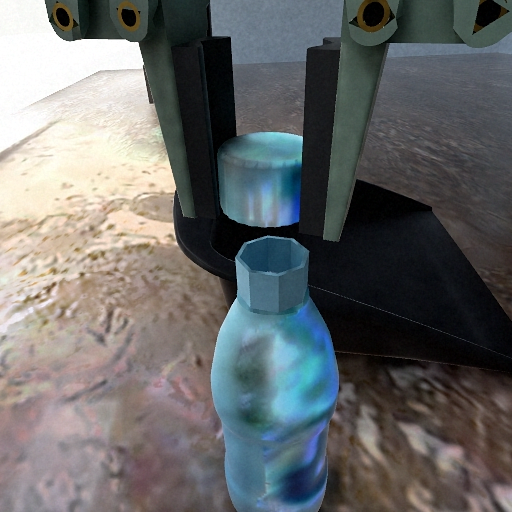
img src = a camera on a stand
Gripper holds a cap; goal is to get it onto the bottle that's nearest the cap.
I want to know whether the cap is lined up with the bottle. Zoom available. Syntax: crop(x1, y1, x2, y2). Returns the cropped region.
crop(170, 100, 360, 290)
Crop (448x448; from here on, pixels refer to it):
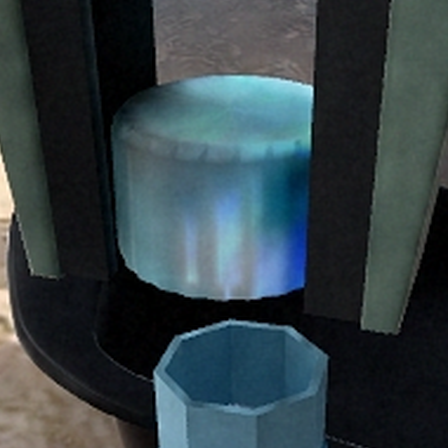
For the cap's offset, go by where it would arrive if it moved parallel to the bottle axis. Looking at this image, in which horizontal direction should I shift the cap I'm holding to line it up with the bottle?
To the right.
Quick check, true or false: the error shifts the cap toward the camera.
False
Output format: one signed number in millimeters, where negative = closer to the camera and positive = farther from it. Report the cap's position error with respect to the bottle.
2.4
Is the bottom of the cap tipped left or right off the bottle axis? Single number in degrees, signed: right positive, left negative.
-1
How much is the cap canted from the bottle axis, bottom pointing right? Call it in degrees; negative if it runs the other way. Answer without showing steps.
-1
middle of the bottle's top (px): (241, 363)
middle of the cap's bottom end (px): (230, 245)
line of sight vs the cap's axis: 63°
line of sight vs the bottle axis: 57°
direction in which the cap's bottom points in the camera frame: [0.02, 0.82, 0.57]
